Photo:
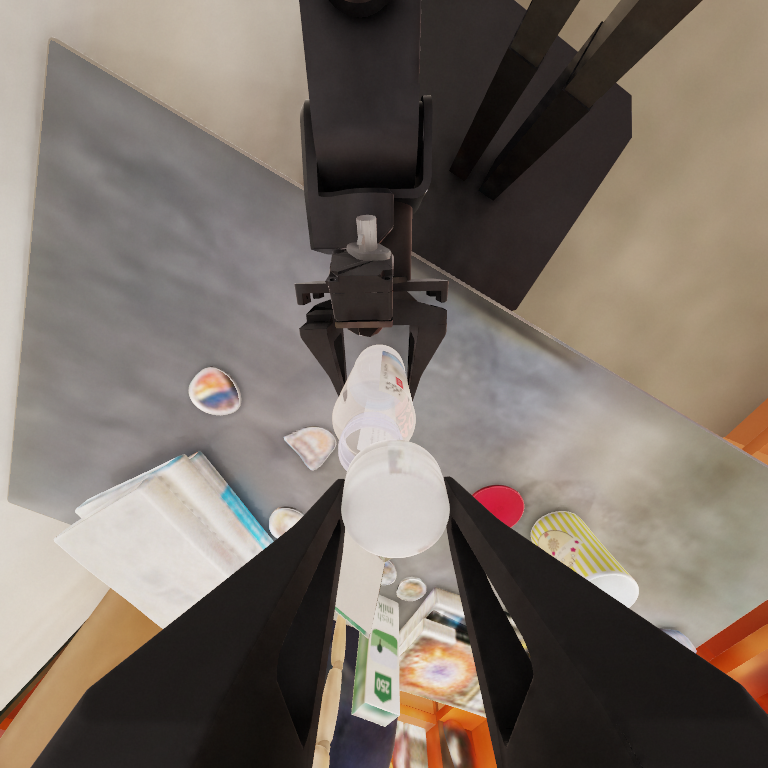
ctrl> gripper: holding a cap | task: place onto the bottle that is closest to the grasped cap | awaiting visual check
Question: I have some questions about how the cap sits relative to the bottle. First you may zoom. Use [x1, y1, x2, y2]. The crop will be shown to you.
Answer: [290, 370, 490, 570]
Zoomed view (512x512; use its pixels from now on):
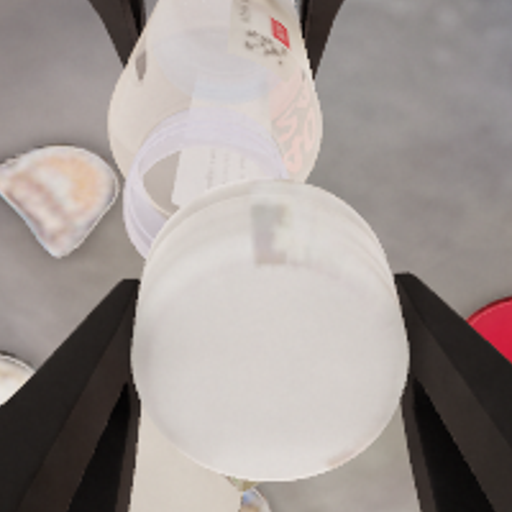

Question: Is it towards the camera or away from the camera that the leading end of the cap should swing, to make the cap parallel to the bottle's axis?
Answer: towards

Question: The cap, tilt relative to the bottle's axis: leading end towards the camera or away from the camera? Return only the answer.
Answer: away

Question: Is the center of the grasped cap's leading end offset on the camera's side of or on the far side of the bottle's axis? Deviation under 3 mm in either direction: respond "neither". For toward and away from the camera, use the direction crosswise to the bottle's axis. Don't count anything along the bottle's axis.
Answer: camera's side

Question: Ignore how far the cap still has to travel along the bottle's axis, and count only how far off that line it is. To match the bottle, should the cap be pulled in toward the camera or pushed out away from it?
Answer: Pushed out
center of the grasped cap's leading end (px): (265, 288)
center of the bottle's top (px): (205, 216)
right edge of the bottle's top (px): (288, 219)
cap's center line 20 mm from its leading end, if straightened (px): (269, 383)
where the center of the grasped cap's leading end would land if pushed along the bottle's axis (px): (262, 201)
